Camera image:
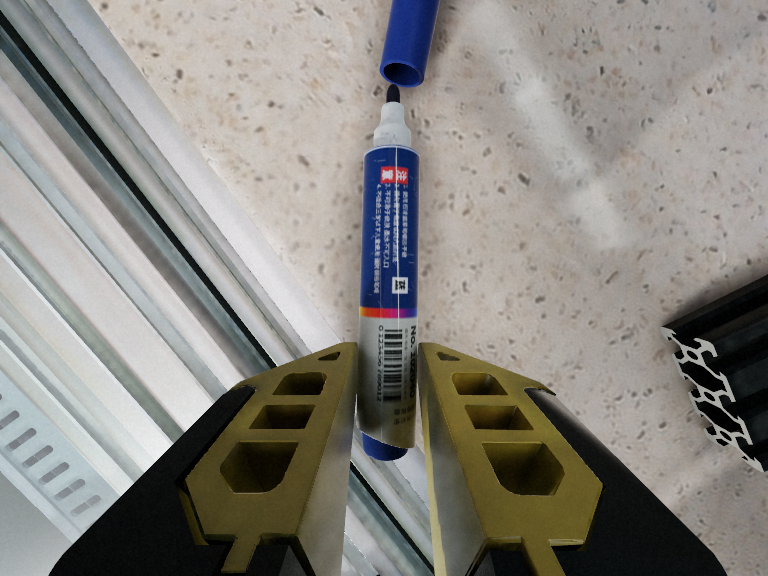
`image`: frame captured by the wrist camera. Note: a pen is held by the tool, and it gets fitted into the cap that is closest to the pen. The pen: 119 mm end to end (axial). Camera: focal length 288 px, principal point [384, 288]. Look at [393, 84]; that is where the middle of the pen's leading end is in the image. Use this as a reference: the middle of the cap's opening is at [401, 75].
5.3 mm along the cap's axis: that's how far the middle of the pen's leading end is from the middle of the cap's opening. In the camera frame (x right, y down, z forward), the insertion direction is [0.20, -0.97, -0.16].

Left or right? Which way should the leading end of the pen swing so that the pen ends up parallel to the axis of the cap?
right
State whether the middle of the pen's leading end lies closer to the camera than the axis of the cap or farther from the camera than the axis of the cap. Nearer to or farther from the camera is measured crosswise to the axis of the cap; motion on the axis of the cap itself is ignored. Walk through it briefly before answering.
Leading end at [393, 84], cap at [401, 75]
Gap along the axis ≈ 5.3 mm
Pushed straight in, it lands at [396, 67]
Its miss has a component of 6.6 px closer to the camera
Scale that way ≈ 1.73 px/mm
Offset = 6.6 / 1.73 = 3.8 mm
Final answer: closer
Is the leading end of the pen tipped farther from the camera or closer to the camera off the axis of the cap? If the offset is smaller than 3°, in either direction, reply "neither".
farther
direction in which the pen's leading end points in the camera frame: [0.02, -1.00, 0.00]
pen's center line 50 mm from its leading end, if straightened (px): [364, 236]
